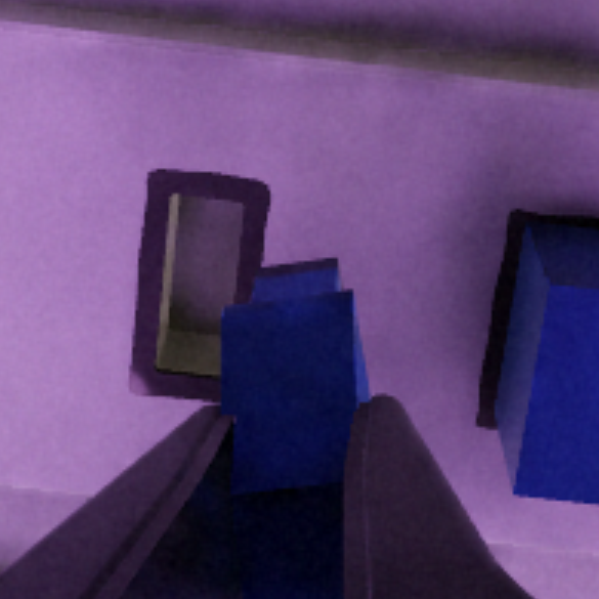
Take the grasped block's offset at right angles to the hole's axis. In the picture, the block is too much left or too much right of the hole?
Too much right
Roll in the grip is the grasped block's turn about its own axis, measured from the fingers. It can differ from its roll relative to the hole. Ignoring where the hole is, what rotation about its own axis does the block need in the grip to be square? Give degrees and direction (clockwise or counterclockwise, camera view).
4° clockwise
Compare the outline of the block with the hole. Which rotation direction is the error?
Counterclockwise
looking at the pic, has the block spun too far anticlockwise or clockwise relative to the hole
anticlockwise
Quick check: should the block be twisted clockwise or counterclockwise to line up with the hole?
clockwise
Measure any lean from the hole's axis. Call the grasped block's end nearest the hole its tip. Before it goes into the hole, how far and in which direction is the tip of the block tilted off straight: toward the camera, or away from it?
2° toward the camera
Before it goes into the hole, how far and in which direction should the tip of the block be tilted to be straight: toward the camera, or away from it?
2° away from the camera
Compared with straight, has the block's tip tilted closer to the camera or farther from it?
Closer to the camera.
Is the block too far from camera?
No
